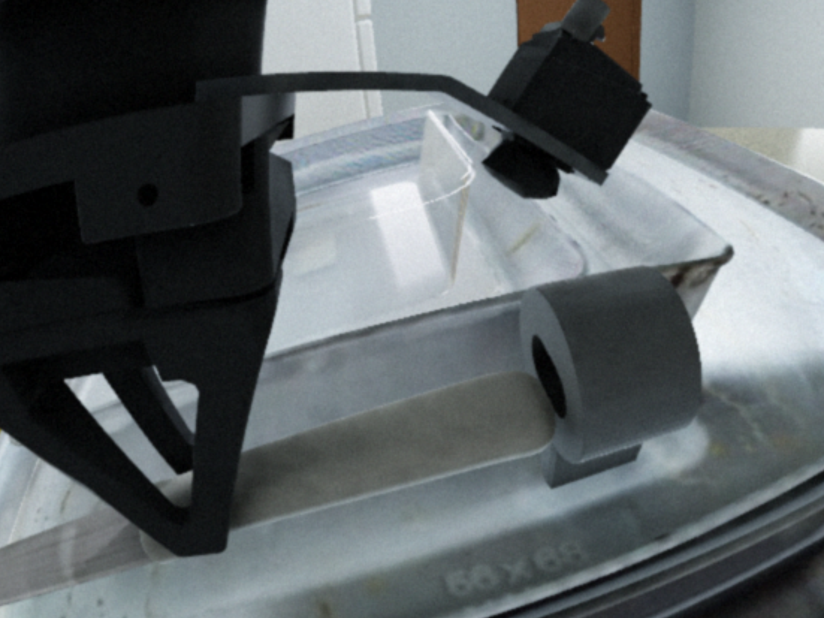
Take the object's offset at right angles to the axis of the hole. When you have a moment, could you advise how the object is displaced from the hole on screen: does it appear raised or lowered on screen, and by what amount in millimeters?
Lowered, 7.3 mm
